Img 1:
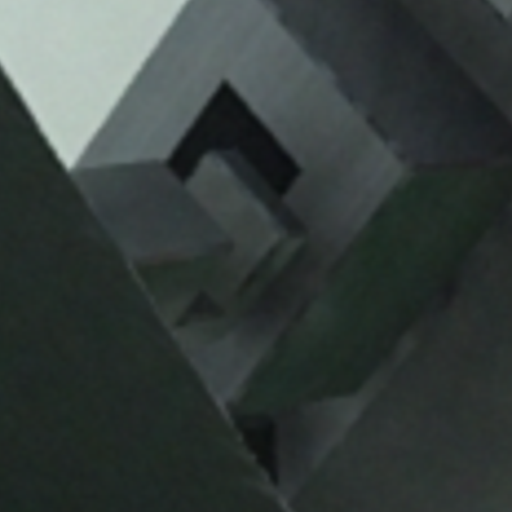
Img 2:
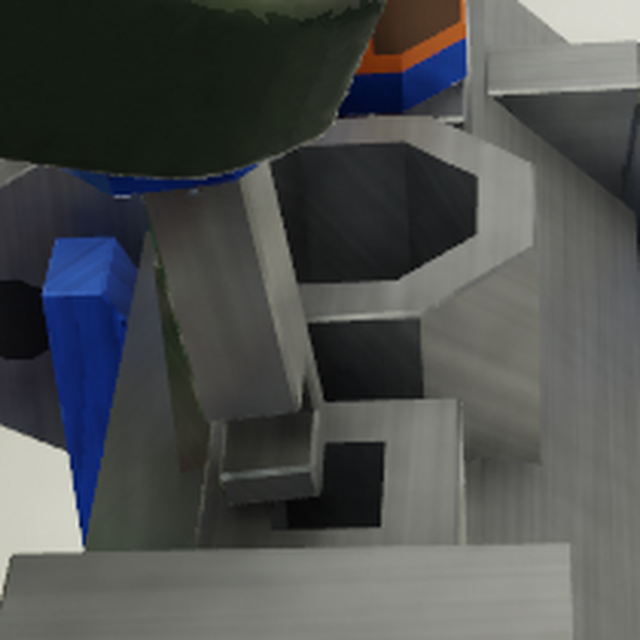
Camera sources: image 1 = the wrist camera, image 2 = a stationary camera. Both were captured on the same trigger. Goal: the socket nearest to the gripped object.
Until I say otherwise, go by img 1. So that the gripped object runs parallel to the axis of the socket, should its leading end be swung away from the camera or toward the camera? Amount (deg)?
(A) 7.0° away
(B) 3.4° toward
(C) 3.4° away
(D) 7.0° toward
D
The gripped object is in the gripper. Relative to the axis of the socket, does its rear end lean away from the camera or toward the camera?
toward
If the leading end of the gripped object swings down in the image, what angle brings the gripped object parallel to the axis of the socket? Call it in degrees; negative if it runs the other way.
2.1
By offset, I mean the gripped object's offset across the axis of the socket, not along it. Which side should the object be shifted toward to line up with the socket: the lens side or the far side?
the far side
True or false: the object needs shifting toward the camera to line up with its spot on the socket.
False
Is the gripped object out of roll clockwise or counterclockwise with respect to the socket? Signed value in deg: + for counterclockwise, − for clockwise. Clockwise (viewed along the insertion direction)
-0.4
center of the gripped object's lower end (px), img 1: (228, 244)
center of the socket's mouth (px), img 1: (218, 185)
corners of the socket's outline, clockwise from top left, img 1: (224, 75), (304, 170), (212, 294), (137, 199)
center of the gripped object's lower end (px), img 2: (277, 460)
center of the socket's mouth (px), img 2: (329, 485)
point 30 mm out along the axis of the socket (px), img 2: (293, 55)
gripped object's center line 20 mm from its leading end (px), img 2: (211, 201)
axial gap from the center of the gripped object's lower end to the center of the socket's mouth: 1 mm
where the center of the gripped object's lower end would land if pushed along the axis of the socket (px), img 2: (279, 477)
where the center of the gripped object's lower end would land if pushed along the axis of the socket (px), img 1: (245, 243)
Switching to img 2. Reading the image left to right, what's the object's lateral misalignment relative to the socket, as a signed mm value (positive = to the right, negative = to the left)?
-3 mm
